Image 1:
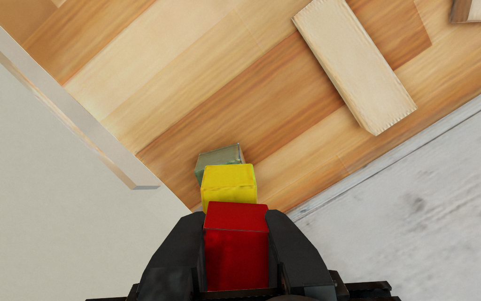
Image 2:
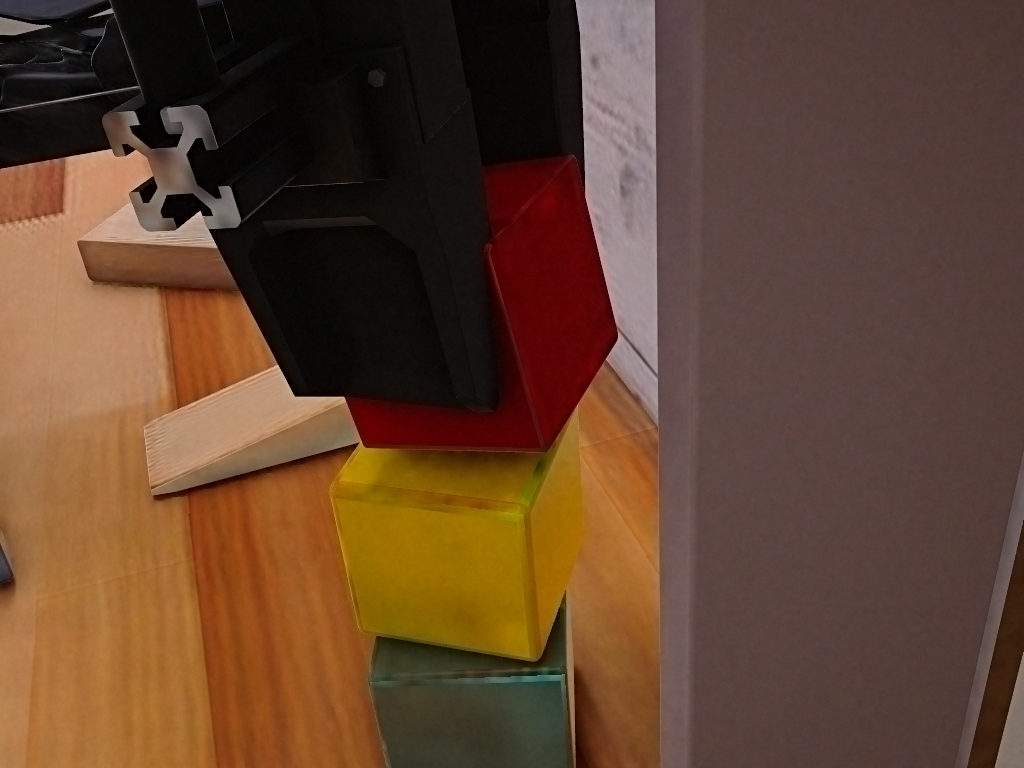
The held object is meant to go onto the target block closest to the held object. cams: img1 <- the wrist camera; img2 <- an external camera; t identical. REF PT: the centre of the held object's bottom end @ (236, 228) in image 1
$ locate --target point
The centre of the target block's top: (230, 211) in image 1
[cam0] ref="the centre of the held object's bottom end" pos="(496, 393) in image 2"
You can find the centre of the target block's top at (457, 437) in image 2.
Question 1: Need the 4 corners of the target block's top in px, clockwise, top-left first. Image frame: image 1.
(199, 188), (257, 186), (257, 233), (204, 235)

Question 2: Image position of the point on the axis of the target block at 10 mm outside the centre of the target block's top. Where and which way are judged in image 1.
(230, 223)

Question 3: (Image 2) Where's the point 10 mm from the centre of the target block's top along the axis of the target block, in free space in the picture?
(450, 378)

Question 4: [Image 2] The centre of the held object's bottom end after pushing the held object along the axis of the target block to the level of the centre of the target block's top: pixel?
(499, 430)

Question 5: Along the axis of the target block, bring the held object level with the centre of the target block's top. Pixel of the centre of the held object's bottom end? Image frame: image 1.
(235, 220)

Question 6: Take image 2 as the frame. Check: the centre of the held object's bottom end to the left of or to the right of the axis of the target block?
right

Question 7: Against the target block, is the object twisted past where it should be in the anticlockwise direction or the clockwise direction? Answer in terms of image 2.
clockwise

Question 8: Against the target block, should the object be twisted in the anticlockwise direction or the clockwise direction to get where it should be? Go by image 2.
anticlockwise

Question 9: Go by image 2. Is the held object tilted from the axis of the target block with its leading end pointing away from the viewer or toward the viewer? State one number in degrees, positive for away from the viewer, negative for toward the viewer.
-4.3

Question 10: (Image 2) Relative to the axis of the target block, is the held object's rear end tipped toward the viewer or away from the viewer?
away

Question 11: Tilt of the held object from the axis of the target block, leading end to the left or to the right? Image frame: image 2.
right

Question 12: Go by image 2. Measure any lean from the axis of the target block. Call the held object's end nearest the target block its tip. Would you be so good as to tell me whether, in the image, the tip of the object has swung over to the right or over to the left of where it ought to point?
It has swung 10.0° over to the right.
